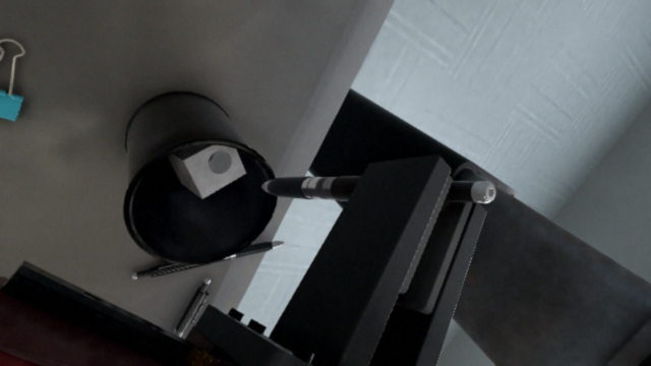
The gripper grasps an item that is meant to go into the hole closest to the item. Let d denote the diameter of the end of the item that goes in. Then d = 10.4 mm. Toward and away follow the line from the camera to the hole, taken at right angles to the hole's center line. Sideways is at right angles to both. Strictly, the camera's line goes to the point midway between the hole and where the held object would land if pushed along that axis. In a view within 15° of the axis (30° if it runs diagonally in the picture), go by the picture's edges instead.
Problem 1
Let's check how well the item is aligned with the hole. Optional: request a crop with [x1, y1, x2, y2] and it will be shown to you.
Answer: [170, 100, 310, 240]
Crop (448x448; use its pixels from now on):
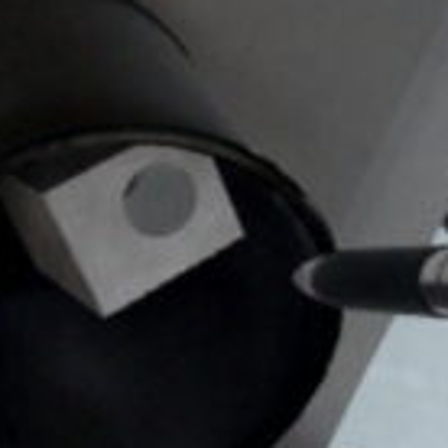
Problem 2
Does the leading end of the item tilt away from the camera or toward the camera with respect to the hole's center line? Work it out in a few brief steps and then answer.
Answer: Leading end at [298, 278]
30 mm back along its center line: [376, 280]
If it were straight, that would be at [392, 328]
The difference has a component of 31.7 px toward the camera
At about 4.71 px/mm, that's 31.7 / 4.71 = 6.7 mm
Its back end leans asin(6.7 / 30) = 13° that way, so its leading end points away from the camera
Final answer: away
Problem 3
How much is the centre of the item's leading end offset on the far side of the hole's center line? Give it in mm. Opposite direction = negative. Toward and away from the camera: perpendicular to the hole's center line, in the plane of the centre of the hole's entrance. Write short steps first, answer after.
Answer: Leading end at [298, 278], hole at [161, 199]
Gap along the axis ≈ 41.3 mm
Pushed straight in, it lands at [196, 223]
Its miss has a component of 42.1 px away from the camera
Scale that way ≈ 4.38 px/mm
Offset = 42.1 / 4.38 = 9.6 mm
Final answer: 9.6
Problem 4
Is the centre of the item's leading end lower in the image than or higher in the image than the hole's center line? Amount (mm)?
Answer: lower, 0.8 mm
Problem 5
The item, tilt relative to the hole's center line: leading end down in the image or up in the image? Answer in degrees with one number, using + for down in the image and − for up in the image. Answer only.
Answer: 11
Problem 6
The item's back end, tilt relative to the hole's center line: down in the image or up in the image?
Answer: up
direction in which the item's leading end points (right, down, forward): [-0.56, 0.00, 0.83]
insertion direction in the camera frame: [-0.64, -0.27, 0.72]
